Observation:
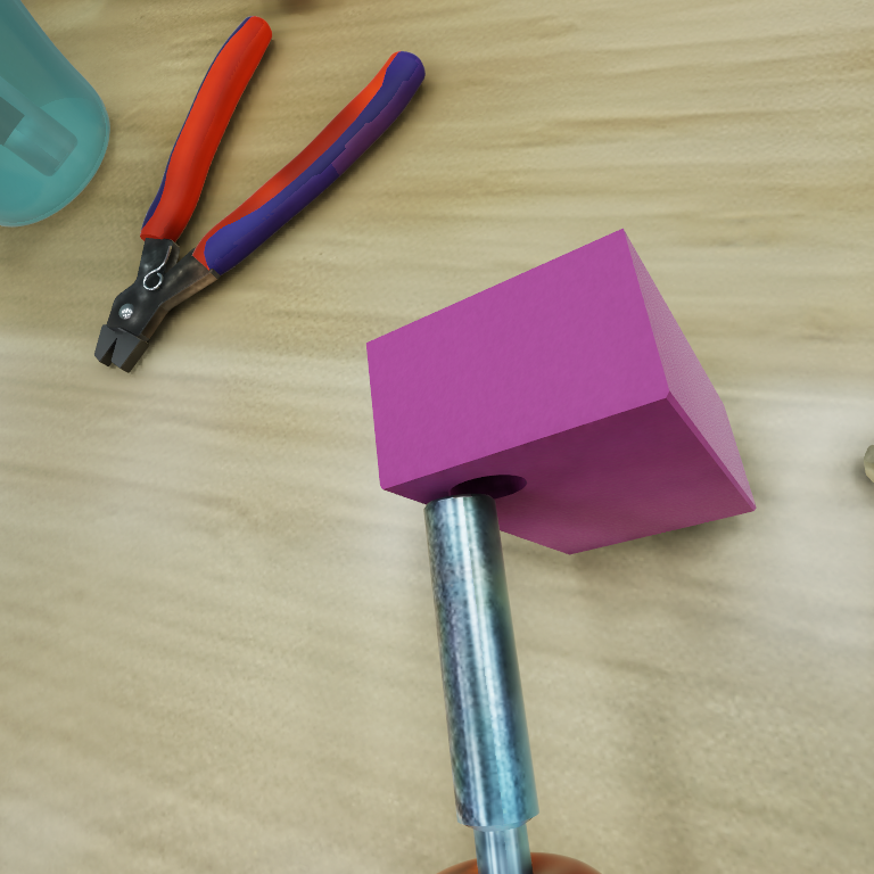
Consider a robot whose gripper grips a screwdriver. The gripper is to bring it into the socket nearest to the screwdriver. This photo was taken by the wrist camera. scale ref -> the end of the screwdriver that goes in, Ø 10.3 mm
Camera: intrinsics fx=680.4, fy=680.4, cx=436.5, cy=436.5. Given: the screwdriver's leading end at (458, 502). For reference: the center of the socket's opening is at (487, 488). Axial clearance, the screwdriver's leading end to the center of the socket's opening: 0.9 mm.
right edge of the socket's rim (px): (527, 482)
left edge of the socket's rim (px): (448, 494)
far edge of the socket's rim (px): (488, 499)
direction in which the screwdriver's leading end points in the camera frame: [-0.11, -0.94, 0.31]
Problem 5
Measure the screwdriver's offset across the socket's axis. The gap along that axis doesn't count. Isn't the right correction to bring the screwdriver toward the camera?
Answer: Yes
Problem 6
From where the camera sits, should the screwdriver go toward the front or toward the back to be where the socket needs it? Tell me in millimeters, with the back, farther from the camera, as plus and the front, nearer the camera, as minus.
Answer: -1.4 mm
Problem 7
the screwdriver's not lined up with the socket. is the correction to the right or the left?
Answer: to the right
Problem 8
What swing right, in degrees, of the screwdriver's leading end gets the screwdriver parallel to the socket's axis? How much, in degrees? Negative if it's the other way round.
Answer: -1
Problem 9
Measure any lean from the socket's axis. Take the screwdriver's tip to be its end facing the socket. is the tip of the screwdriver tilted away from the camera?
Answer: no
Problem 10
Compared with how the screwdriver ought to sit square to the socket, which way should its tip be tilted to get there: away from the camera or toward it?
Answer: Away from the camera
